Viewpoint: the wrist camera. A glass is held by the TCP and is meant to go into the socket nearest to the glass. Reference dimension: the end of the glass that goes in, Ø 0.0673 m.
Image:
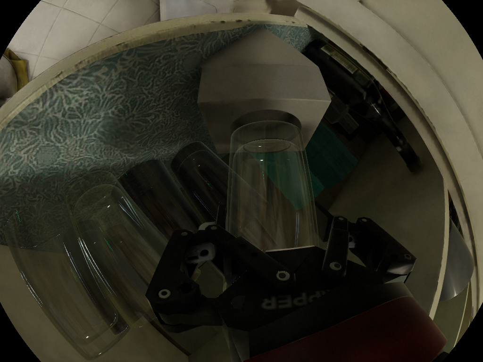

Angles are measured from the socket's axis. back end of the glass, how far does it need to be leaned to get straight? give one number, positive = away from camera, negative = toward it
-9°
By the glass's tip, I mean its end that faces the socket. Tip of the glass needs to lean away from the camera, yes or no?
Yes
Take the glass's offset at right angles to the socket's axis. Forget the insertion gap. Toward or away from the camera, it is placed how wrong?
Too much toward the camera
